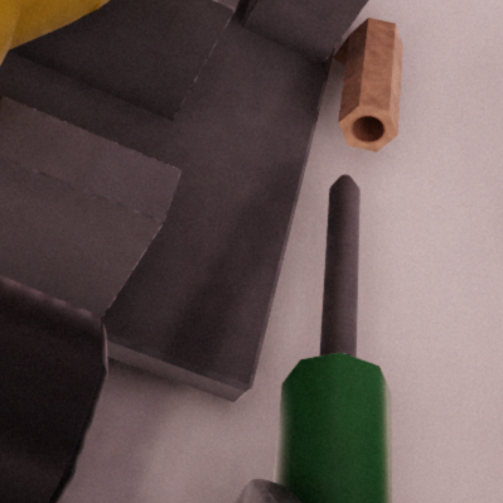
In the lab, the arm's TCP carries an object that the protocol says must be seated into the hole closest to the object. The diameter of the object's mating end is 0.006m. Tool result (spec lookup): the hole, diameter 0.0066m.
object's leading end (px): (345, 178)
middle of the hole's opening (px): (368, 129)
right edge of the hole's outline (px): (384, 130)
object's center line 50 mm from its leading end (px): (336, 385)
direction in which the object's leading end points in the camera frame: [0.04, -0.64, 0.76]
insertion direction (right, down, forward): [0.09, -0.63, 0.77]
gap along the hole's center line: 14 mm
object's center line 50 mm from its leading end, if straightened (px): (321, 382)
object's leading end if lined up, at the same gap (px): (364, 172)
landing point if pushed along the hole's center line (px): (350, 135)
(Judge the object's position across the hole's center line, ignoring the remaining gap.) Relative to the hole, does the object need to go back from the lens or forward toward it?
Forward toward the lens, 2 mm.
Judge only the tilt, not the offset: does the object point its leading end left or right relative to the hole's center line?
left
